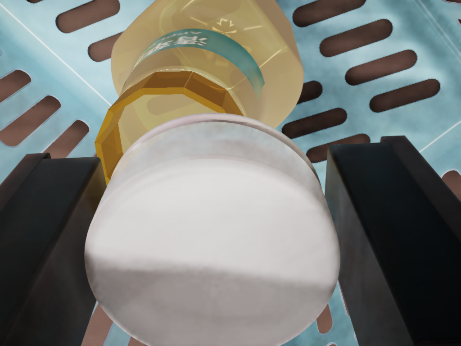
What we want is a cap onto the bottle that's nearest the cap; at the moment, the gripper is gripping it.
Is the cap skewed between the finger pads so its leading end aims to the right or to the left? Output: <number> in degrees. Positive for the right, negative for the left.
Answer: 0

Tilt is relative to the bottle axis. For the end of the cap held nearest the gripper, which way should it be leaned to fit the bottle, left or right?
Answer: left

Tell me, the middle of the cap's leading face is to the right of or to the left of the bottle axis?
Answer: Right

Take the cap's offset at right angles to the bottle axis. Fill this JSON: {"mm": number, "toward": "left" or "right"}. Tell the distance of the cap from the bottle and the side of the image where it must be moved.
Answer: {"mm": 11.6, "toward": "left"}
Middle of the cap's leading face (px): (215, 213)
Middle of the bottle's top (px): (170, 160)
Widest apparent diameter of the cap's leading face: 216 px
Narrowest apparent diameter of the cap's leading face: 182 px
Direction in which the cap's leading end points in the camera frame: [0.00, -0.46, 0.89]
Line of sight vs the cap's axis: 33 degrees
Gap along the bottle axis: 17.2 mm
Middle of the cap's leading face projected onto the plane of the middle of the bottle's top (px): (223, 170)
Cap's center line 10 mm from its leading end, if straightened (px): (209, 247)
